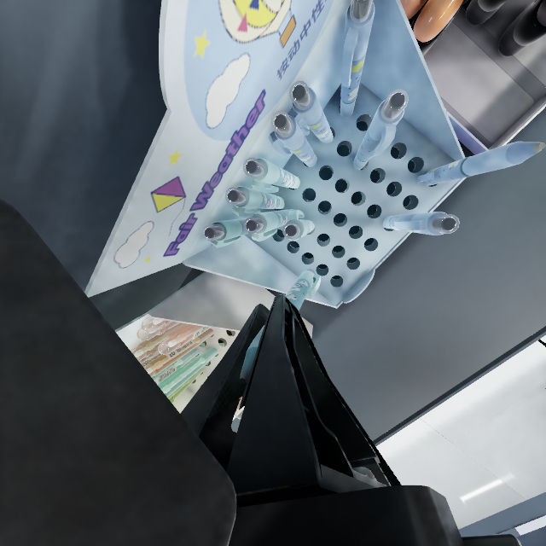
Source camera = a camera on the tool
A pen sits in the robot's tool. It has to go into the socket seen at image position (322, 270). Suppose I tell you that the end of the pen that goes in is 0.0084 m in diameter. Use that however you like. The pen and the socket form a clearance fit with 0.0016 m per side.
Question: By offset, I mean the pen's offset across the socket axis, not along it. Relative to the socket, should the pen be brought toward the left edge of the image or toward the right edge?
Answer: It should be brought toward the right edge.
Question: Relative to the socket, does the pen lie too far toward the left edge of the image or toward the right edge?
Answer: It lies too far toward the left edge.
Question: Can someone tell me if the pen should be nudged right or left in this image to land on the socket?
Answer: It should be nudged right.
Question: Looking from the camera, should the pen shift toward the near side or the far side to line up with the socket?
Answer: Far side
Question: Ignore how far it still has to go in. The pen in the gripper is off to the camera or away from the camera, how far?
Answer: To the camera, 5.5 mm.
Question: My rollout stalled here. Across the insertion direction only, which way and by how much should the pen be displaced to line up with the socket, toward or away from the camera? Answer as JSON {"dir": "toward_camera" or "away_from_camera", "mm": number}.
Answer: {"dir": "away_from_camera", "mm": 5.5}
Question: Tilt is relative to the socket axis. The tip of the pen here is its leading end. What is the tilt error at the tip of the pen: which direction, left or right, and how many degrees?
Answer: Right, 5°
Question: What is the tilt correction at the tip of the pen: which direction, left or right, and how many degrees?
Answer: Left, 5°
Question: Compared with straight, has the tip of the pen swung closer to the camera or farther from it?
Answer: farther
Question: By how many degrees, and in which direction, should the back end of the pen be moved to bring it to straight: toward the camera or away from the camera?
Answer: 4°, away from the camera
